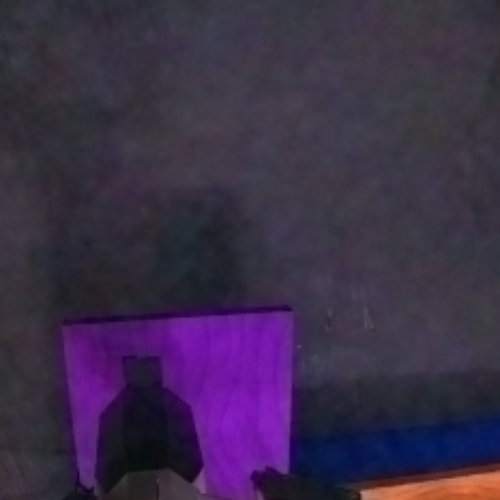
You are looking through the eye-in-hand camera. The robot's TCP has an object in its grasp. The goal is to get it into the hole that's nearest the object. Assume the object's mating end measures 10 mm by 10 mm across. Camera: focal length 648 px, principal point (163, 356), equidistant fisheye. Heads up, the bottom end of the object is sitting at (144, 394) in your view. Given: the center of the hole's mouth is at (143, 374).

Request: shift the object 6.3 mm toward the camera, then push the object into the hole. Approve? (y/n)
No. Turn the object 2 deg clockwise, as seen from its tail end. Then make that move, and push it straight in.
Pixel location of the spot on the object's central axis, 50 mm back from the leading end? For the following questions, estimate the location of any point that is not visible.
(150, 472)
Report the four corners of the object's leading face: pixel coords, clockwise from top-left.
(130, 383), (156, 381), (158, 404), (133, 406)
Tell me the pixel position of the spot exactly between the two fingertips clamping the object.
(175, 488)
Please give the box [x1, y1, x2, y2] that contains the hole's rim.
[124, 355, 163, 391]
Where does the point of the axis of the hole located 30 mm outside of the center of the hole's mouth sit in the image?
(146, 415)
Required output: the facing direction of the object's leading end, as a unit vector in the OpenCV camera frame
[-0.05, -0.34, 0.94]
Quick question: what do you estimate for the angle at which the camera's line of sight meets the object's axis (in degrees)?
23 deg
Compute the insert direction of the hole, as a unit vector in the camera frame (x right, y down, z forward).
[-0.06, -0.35, 0.93]
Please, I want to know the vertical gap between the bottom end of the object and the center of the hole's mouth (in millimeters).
1.7 mm
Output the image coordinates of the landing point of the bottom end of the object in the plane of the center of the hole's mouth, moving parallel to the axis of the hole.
(144, 391)
